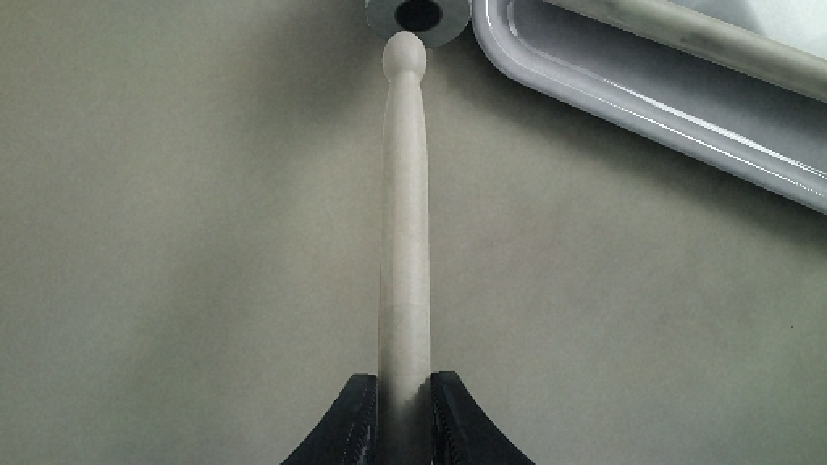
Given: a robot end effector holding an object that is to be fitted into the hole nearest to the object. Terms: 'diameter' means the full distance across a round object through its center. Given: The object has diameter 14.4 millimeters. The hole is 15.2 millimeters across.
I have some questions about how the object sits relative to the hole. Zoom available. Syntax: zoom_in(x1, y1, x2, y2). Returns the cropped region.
zoom_in(250, 0, 490, 240)
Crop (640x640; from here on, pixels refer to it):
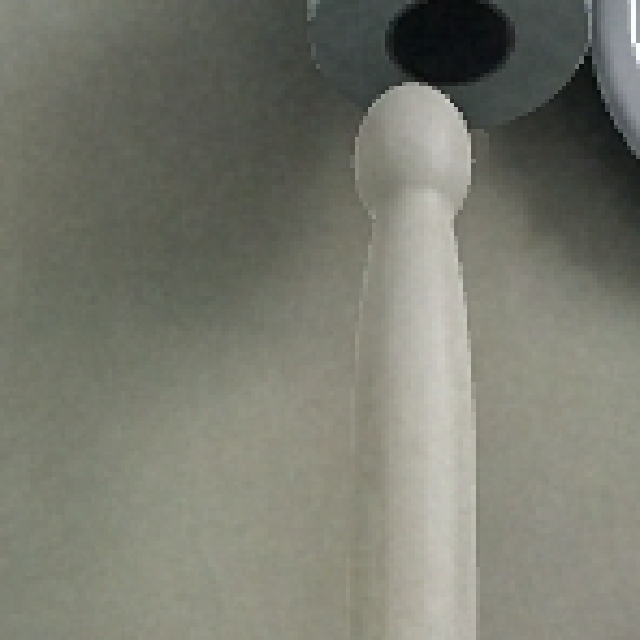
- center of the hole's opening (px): (450, 42)
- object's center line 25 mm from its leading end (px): (412, 272)
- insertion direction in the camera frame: [-0.01, -0.97, 0.26]
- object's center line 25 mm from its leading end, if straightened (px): (413, 273)
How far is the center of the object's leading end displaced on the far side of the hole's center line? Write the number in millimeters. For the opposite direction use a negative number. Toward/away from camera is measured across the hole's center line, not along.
-3.1
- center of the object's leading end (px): (413, 94)
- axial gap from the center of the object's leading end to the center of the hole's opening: 10.4 mm
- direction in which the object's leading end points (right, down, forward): [0.00, -0.96, 0.27]
